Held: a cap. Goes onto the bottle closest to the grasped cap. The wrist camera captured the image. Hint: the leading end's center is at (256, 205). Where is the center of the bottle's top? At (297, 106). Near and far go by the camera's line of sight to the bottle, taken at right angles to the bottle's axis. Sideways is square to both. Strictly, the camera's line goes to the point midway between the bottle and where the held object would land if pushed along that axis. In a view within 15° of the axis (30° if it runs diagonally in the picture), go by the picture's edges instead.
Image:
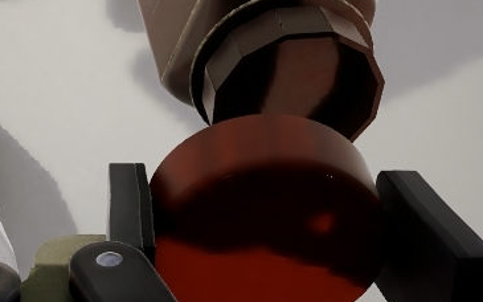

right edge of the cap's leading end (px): (369, 169)
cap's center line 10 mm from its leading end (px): (264, 240)
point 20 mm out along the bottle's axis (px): (326, 165)
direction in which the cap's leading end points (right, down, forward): [0.05, -0.57, 0.82]
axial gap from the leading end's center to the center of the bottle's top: 0.0263 m
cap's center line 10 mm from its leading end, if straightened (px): (270, 243)
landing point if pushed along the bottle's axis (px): (226, 123)
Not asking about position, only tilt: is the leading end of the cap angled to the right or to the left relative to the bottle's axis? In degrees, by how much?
4° right
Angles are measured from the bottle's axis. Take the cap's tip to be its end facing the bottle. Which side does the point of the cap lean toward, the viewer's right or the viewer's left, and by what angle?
The viewer's right, 4°
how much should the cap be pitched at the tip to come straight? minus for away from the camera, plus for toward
+7°
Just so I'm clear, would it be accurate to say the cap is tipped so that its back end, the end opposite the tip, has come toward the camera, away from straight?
Yes
